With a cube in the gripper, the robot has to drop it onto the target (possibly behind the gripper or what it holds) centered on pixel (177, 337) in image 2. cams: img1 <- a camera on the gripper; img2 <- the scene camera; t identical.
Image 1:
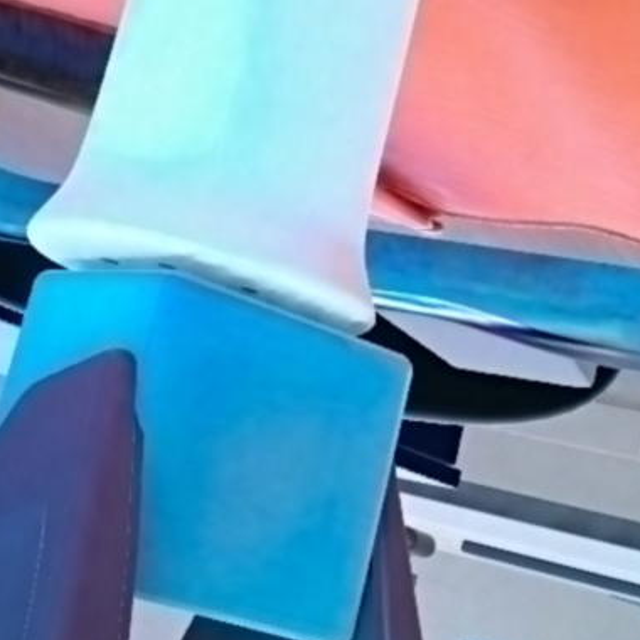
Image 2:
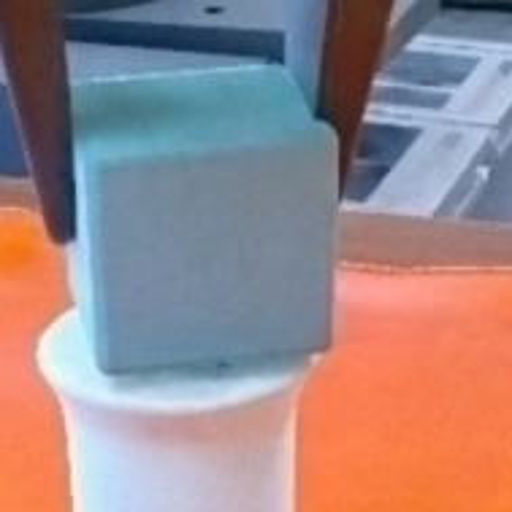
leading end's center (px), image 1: (221, 311)
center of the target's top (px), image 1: (195, 289)
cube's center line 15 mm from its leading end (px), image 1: (173, 493)
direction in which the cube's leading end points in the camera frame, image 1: [0.26, -0.93, 0.26]
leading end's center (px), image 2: (197, 321)
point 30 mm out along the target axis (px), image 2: (167, 46)
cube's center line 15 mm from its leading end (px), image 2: (193, 182)
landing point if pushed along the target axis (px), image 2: (197, 331)
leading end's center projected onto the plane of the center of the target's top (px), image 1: (224, 298)

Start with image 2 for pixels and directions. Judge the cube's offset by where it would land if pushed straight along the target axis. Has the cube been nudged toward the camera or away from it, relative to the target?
Away from it

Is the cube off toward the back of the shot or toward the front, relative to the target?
Toward the back

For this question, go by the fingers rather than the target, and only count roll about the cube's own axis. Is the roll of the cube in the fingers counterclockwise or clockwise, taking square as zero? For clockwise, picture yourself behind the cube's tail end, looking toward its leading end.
counterclockwise

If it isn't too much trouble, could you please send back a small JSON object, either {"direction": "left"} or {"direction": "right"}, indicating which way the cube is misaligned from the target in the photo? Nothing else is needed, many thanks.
{"direction": "right"}

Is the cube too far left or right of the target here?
right
